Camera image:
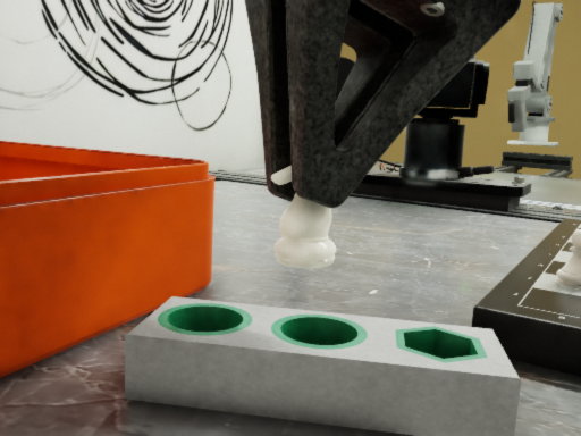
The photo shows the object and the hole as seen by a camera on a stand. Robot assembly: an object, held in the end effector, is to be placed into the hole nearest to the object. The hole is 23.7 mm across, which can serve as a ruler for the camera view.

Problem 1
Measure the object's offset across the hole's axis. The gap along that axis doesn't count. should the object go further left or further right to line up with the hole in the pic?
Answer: further right
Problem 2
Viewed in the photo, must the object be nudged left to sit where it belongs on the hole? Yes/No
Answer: No
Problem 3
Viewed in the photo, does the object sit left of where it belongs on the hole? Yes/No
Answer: Yes
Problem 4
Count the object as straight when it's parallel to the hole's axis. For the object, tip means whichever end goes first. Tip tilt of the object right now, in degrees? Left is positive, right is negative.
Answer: -2°
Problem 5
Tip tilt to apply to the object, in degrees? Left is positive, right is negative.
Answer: +2°
